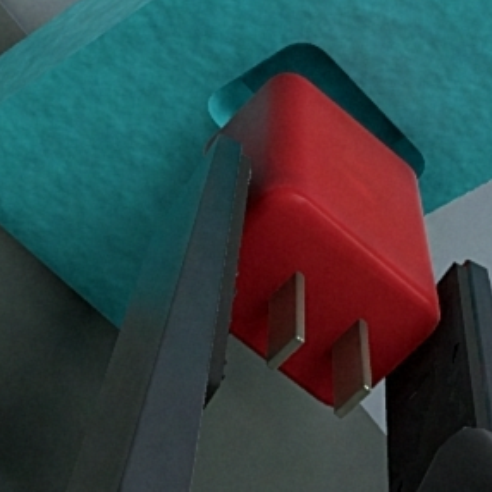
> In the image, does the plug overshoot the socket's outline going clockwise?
No.
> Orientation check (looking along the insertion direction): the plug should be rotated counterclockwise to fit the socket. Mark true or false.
False
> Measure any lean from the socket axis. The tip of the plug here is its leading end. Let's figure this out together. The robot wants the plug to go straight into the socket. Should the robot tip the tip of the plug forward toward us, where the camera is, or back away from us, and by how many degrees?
Forward toward us, 14 degrees.
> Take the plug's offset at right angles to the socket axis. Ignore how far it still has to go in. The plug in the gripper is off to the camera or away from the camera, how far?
Away from the camera, 1.8 mm.
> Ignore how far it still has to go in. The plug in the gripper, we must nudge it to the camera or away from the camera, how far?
To the camera, 1.8 mm.
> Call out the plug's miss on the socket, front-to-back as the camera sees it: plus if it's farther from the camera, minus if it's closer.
+1.8 mm
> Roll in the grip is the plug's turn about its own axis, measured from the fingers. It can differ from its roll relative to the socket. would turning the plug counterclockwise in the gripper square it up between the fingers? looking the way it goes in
yes
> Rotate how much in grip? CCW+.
+12°
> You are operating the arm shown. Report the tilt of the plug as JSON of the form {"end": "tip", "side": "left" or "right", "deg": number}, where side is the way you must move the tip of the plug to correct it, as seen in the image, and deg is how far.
{"end": "tip", "side": "right", "deg": 6}
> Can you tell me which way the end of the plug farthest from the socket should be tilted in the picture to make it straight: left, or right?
Left
